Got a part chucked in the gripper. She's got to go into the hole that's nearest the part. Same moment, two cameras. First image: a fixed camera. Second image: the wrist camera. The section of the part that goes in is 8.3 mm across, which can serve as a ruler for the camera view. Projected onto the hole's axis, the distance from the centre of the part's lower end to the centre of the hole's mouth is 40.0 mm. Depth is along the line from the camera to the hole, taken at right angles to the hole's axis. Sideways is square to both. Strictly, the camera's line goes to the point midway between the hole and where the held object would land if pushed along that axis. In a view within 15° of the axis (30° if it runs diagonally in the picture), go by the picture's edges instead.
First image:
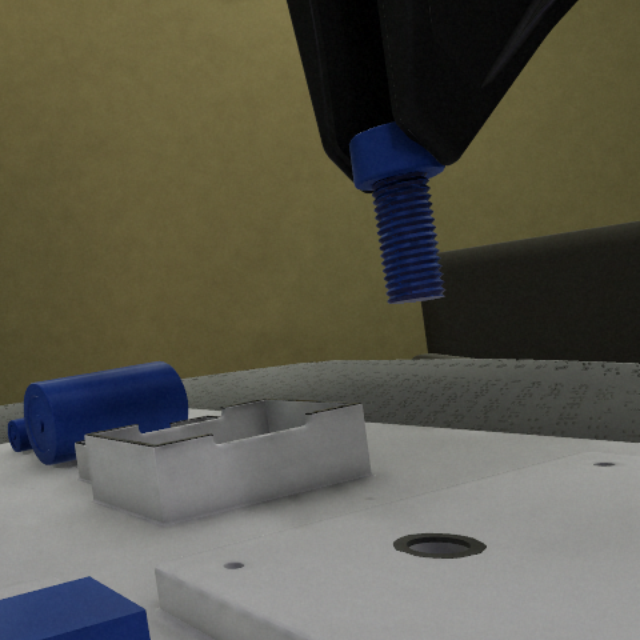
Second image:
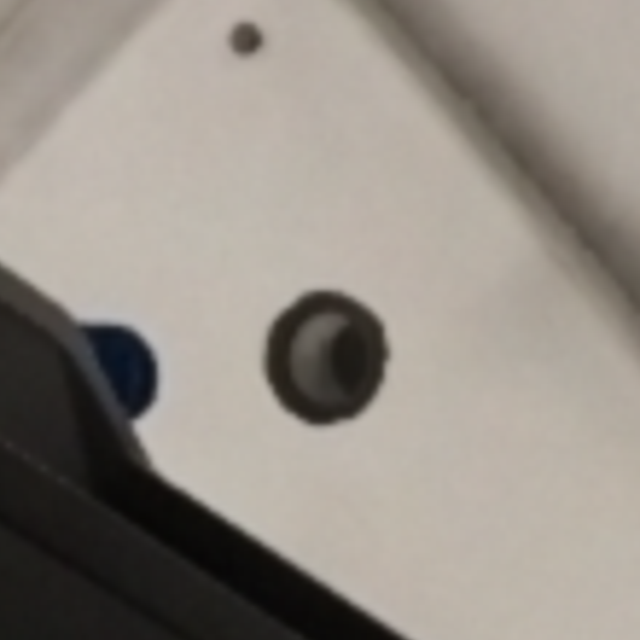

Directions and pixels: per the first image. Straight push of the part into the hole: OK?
No. Swing the part's rear end 6 degrees nearer to the camera, pivoting on its leading end. Shift the part 1.4 mm to the left and 1.7 mm nearer to the camera. Then slide it straight in.
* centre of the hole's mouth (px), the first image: x=437, y=545
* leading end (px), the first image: x=416, y=300
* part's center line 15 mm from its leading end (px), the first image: x=404, y=209
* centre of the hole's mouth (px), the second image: x=325, y=358
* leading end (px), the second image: x=111, y=376
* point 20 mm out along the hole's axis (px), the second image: x=220, y=356
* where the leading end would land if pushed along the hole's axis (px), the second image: x=339, y=375
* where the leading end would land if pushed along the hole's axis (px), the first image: x=447, y=541
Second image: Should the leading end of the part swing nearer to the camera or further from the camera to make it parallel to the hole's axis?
nearer
